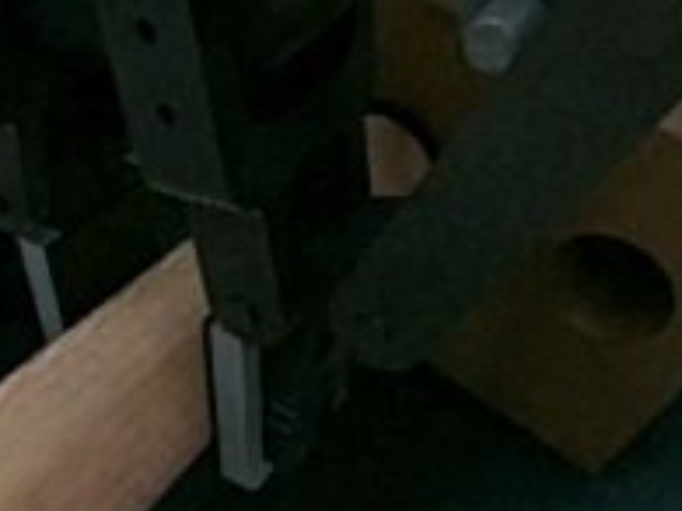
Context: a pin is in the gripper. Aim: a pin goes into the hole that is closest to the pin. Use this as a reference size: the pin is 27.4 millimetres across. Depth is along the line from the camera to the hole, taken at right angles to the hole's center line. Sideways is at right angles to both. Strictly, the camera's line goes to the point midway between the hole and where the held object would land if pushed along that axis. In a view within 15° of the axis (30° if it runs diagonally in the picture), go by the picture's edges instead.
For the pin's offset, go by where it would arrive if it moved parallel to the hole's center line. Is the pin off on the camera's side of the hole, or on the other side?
the other side
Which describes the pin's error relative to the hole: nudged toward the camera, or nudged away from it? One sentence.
It's nudged away from the camera.
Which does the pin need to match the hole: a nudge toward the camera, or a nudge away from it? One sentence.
It needs a nudge toward the camera.
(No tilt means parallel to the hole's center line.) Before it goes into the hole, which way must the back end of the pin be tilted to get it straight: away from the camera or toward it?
The back end must be tilted 5° away from the camera.
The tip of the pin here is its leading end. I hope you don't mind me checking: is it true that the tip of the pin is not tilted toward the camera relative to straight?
Yes
